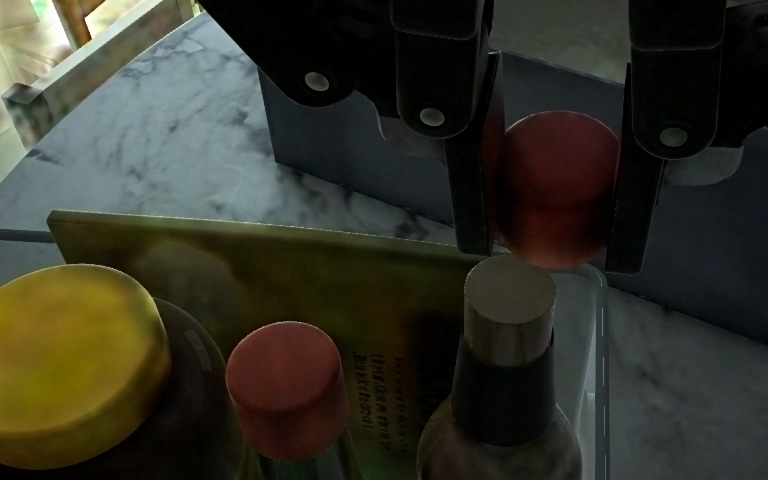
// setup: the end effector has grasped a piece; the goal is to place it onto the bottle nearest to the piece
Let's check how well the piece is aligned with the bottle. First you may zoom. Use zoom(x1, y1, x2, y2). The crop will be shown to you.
zoom(360, 50, 750, 440)
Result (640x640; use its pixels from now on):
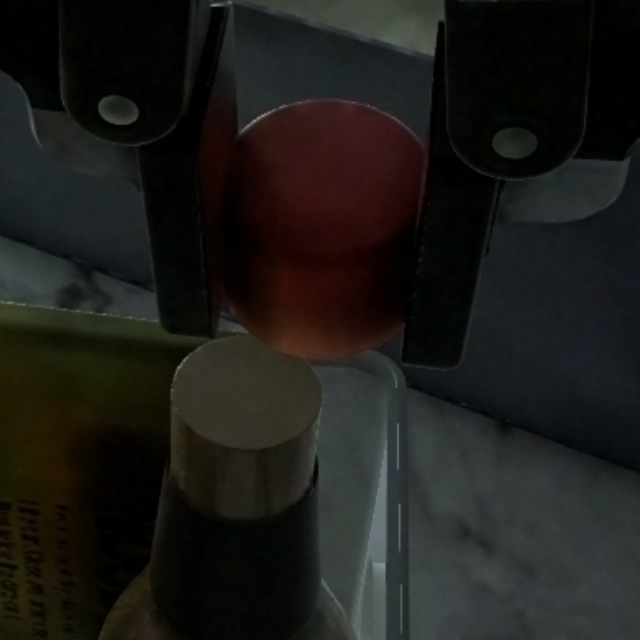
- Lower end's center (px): (321,275)
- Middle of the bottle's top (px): (246,390)
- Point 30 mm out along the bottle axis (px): (254,237)
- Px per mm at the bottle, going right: 7.1
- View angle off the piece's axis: 36°
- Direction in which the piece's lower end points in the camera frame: [0.11, 0.57, 0.82]
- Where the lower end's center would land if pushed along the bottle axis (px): (307,418)
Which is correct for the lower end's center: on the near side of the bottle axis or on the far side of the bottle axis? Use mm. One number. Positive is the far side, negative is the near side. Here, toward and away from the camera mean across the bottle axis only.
-4.2
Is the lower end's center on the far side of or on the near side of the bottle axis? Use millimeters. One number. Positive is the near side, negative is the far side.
4.2
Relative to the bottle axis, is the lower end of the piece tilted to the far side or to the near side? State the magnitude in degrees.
Far side, 9°
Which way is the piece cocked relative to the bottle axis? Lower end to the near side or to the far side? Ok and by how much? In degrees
Far side, 9°
